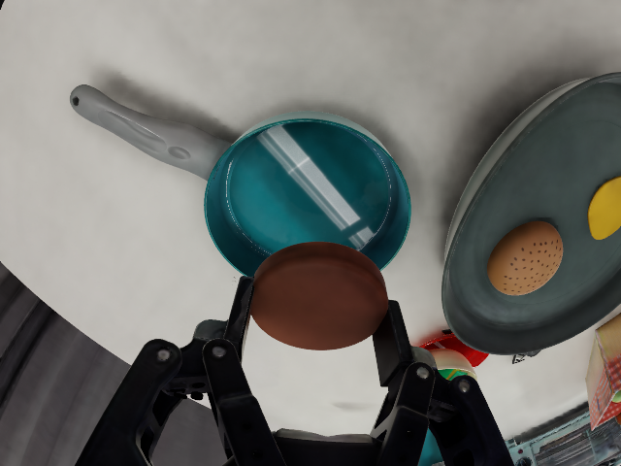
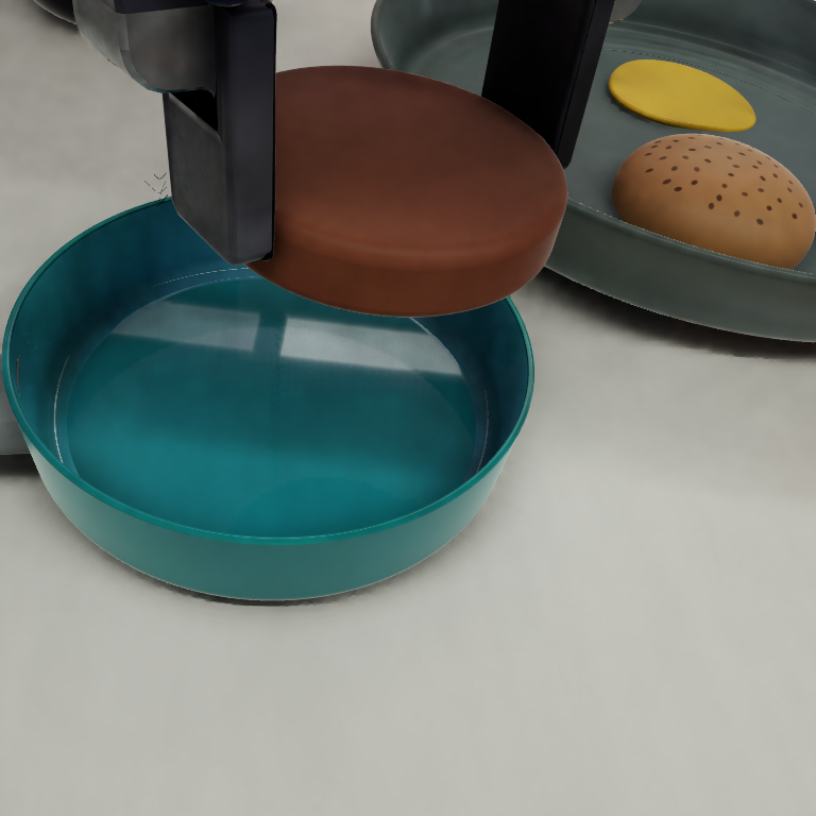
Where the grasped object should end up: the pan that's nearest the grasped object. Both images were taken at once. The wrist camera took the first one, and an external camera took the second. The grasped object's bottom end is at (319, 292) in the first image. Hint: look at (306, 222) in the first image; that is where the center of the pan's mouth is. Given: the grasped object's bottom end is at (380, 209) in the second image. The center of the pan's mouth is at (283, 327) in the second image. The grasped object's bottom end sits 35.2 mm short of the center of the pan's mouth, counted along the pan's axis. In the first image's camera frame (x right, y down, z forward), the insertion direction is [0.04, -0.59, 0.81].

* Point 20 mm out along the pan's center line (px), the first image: (303, 246)
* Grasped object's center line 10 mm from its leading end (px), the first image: (319, 308)
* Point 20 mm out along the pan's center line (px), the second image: (286, 252)
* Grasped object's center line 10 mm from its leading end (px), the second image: (387, 161)
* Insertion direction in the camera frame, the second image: [-0.14, 0.68, 0.72]
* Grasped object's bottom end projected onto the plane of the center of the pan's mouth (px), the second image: (361, 348)
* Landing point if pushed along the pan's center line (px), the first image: (320, 246)
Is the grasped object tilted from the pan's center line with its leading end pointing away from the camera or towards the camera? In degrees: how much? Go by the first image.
Towards, 0.3°
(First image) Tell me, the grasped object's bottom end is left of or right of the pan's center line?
Right
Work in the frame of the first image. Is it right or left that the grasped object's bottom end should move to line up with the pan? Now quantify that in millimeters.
Left, 8.7 mm
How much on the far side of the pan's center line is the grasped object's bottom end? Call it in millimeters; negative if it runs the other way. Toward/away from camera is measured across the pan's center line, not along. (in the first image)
15.8
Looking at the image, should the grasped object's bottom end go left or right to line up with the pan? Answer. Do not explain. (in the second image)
Left
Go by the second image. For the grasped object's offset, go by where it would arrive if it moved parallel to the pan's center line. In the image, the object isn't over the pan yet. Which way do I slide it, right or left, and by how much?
Left, 17.5 mm
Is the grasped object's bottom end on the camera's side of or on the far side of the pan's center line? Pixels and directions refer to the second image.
Camera's side
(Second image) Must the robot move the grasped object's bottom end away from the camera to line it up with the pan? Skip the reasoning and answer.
Yes
